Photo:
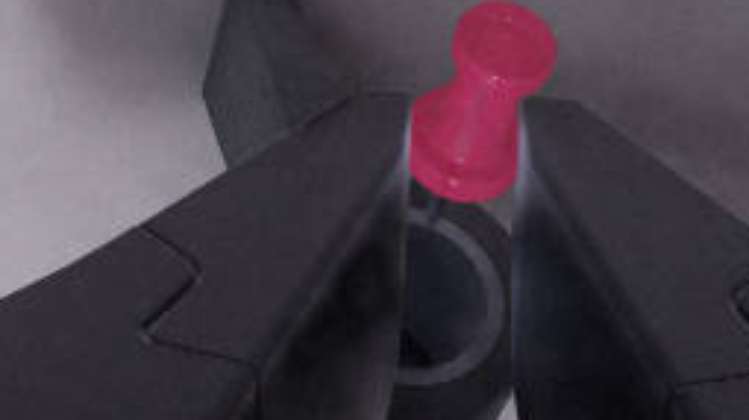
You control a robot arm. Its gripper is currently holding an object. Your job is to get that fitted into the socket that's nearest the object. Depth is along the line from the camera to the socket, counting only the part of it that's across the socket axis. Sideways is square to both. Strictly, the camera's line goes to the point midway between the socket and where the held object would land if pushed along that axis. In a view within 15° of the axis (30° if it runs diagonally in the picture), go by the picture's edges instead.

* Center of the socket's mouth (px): (405, 292)
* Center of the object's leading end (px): (424, 234)
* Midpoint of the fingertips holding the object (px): (476, 138)
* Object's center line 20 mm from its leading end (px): (494, 69)
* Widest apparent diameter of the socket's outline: 169 px
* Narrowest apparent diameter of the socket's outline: 142 px
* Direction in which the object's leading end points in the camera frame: [-0.24, 0.63, 0.74]
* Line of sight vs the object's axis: 35 degrees
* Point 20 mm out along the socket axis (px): (478, 134)
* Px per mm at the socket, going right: 13.9
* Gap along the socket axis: 1.1 mm
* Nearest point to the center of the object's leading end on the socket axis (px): (409, 284)
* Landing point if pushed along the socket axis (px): (420, 242)

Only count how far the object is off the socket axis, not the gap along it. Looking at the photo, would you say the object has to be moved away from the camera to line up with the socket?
No
